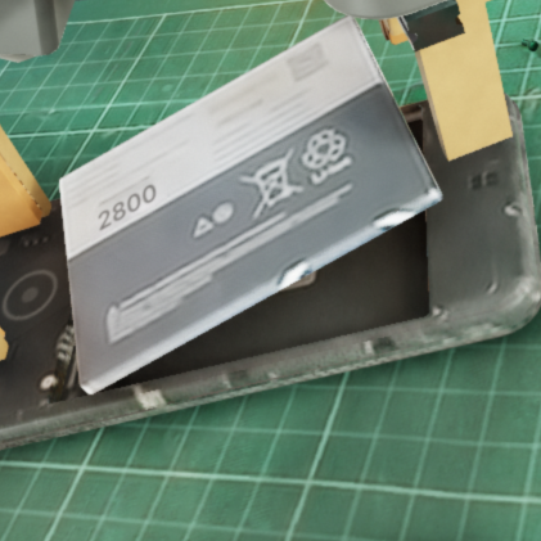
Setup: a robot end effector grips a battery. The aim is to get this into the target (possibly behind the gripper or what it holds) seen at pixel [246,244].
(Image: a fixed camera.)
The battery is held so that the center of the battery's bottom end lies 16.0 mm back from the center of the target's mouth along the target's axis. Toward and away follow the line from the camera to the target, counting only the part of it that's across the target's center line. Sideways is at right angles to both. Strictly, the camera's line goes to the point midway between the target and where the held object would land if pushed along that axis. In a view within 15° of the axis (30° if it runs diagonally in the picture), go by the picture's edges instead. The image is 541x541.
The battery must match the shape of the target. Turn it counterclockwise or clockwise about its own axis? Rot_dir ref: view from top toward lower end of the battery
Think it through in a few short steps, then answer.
Across its lower end, its midline runs from (76, 284) to (400, 101)
Matched to the target, that would run from (78, 249) to (408, 133)
So it's rolled about 14° counterclockwise
So: Clockwise
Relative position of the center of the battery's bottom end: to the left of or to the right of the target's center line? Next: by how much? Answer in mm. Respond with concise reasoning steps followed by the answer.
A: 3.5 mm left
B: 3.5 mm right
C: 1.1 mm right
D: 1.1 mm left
Lower end at (237, 193), target at (246, 244)
Gap along the axis ≈ 16.0 mm
Pushed straight in, it lands at (266, 247)
Its miss has a component of 16.9 px right
Scale that way ≈ 4.79 px/mm
Offset = 16.9 / 4.79 = 3.5 mm
So: B
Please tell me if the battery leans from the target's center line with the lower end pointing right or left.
Right
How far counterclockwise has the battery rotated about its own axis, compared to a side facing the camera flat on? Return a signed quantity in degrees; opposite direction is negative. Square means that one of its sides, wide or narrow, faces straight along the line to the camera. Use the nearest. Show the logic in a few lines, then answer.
Across its lower end, its midline runs from (76, 284) to (400, 101)
Square to the camera, that would run from (87, 321) to (379, 72)
So it's rolled about 17° clockwise
So: -17
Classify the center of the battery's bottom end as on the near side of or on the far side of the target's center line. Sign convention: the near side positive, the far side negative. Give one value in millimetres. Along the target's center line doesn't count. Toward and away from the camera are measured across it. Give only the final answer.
4.2
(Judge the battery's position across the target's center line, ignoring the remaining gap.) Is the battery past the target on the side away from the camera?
No
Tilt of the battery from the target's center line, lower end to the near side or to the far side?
Far side
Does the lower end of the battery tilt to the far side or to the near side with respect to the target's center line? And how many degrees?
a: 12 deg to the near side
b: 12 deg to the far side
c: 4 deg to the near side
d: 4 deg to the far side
d
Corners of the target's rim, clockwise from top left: (102, 189), (422, 103), (431, 315), (44, 405)
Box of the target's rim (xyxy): [44, 103, 431, 405]
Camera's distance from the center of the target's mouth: 28.1 cm
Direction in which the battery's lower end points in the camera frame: [0.43, 0.69, 0.58]
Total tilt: 9 deg
